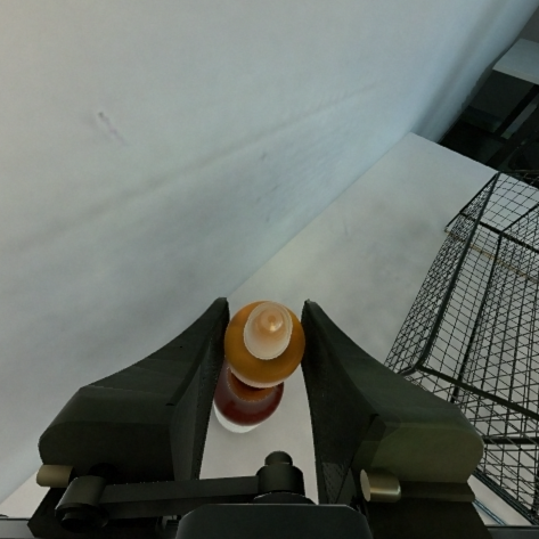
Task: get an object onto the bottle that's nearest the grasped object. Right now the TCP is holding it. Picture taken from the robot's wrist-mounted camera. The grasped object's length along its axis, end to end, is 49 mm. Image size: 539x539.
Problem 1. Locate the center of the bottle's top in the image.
(255, 365)

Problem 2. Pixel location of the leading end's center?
(263, 345)

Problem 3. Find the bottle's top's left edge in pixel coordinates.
(232, 364)

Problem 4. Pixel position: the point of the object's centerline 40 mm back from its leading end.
(268, 320)

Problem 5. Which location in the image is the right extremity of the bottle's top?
(278, 366)

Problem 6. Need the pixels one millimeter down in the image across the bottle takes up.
2.0

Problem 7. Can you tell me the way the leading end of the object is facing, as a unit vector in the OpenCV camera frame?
[-0.06, 0.48, 0.87]

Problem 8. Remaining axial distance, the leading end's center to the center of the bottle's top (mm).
Hard to tell when looking along the axis: roughly 21 to 37 mm. A look from the side would help.

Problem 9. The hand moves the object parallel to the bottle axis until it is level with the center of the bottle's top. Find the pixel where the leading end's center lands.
(255, 365)

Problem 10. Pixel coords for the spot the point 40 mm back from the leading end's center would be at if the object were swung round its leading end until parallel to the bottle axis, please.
(278, 303)

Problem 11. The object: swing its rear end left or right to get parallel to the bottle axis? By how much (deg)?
Right, 4°

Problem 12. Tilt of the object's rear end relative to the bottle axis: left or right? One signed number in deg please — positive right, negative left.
-4

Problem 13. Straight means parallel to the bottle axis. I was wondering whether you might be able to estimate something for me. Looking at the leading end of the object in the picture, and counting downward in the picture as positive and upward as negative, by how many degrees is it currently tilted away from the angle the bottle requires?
-8°

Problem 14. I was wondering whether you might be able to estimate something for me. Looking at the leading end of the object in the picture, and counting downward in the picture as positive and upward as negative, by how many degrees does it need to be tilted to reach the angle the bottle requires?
+8°

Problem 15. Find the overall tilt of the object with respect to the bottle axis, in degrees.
9°
